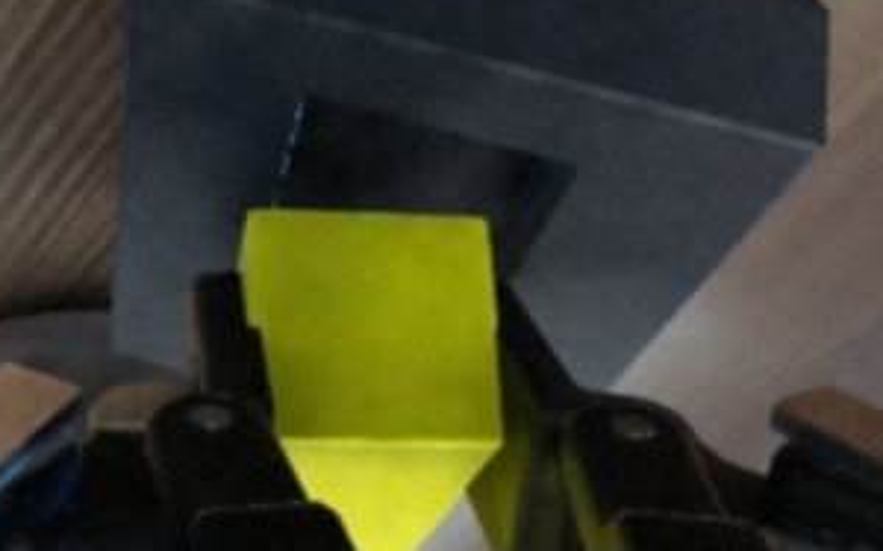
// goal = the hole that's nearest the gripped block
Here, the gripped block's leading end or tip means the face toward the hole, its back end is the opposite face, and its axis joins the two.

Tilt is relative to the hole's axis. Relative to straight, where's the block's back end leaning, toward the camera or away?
It's leaning away from the camera.
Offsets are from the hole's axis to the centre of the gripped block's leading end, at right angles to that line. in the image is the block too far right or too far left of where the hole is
too far left
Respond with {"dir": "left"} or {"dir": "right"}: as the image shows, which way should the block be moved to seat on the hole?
{"dir": "right"}
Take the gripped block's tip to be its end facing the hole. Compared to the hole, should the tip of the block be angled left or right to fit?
Right.
